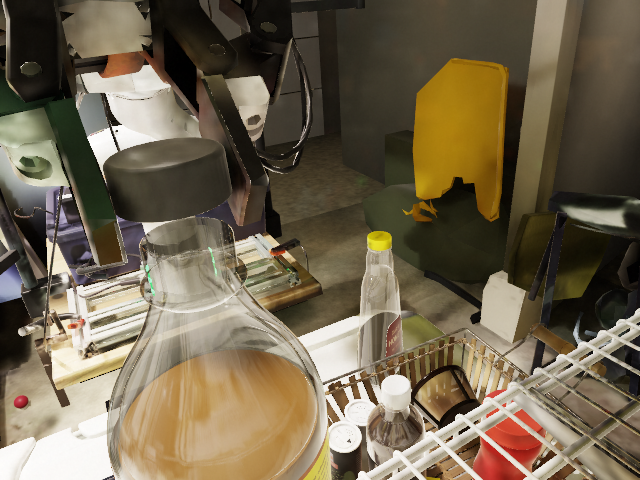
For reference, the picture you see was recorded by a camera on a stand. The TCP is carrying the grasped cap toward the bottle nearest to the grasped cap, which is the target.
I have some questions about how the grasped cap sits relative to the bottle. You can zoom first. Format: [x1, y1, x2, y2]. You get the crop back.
[80, 120, 270, 310]
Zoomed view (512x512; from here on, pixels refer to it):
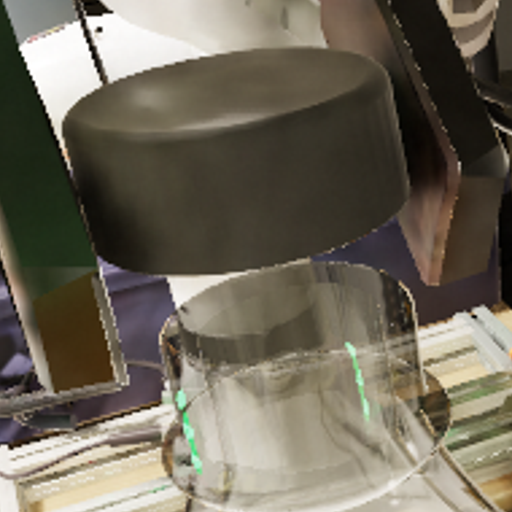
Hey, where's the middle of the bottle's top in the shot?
(284, 308)
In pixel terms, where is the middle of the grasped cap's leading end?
(255, 213)
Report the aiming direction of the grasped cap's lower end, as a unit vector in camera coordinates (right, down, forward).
[0.08, 0.89, 0.45]
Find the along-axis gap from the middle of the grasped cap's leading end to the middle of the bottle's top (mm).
9.2
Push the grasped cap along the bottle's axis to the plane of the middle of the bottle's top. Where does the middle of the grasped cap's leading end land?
(274, 297)
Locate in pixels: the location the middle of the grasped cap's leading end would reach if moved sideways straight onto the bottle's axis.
(266, 222)
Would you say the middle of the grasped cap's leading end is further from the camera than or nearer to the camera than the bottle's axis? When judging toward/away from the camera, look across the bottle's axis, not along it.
further
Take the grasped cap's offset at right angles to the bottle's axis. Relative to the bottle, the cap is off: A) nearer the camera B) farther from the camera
B
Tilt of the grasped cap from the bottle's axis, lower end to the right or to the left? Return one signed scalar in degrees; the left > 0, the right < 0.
-0.6
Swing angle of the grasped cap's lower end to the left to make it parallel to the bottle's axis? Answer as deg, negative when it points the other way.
0.6
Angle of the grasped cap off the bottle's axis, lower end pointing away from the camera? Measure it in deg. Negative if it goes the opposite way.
-0.5
